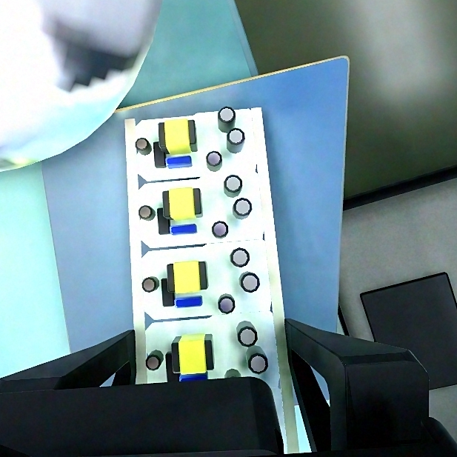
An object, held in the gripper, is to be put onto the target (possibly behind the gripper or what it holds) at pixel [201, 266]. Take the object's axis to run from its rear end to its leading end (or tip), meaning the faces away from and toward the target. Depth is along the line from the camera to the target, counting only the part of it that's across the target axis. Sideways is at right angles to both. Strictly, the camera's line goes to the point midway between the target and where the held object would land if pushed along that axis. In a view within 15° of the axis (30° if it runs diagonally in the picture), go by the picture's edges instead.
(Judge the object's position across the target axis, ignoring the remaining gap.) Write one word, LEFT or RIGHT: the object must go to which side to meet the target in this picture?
LEFT
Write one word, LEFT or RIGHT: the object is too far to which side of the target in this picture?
RIGHT
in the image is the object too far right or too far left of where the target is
too far right
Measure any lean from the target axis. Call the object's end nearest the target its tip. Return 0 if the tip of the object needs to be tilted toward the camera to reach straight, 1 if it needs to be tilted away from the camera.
0
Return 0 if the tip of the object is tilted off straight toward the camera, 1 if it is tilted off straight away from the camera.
1
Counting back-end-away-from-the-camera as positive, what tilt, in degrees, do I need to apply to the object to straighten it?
19 degrees
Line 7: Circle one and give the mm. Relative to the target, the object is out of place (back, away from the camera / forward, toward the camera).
Back, away from the camera, 6.9 mm
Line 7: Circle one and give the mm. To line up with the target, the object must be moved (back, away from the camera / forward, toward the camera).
Forward, toward the camera, 6.9 mm
